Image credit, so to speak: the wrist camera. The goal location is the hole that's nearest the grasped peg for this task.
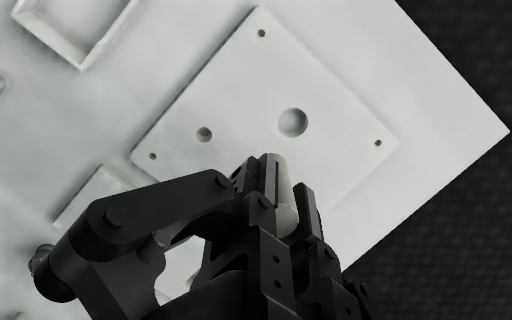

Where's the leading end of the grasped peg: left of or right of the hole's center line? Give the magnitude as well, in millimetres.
Left, 16.5 mm
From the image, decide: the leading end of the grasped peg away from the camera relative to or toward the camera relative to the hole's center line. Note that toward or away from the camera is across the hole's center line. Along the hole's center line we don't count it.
Away
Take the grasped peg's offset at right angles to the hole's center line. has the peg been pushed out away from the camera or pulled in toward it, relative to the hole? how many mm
pushed out away from the camera, 9.1 mm
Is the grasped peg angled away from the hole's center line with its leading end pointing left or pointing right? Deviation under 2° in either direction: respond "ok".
ok
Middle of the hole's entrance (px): (292, 123)
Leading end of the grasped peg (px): (271, 167)
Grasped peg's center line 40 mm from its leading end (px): (277, 209)
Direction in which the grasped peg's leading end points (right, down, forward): [-0.03, -0.42, 0.91]
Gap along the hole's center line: 28.8 mm
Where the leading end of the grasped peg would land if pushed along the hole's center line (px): (267, 145)
